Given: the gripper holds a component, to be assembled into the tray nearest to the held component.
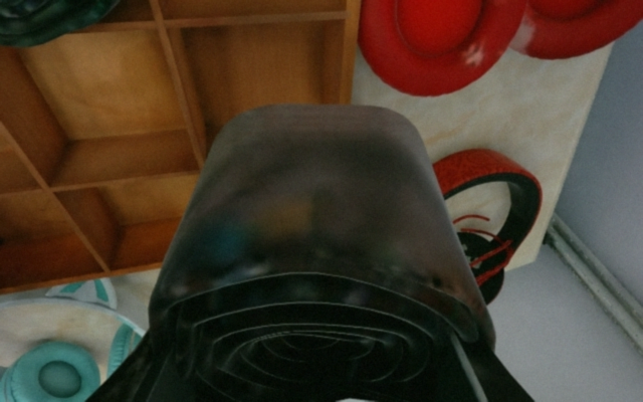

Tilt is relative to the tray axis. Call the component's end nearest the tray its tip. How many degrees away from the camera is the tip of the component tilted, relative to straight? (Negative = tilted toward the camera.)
5°

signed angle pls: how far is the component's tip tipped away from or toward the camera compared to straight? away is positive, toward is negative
+5°

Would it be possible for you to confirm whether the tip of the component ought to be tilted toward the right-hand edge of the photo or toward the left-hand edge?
It ought to be tilted toward the left-hand edge.

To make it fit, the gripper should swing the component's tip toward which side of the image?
Left

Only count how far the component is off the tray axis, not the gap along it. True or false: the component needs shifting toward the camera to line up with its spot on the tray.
True

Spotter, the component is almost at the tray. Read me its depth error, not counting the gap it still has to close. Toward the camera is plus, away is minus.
-1.7 mm
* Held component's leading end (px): x=317, y=195
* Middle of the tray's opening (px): x=267, y=102
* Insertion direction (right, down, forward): [-0.23, -0.71, 0.67]
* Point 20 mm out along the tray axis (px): x=272, y=123
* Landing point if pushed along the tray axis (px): x=286, y=100
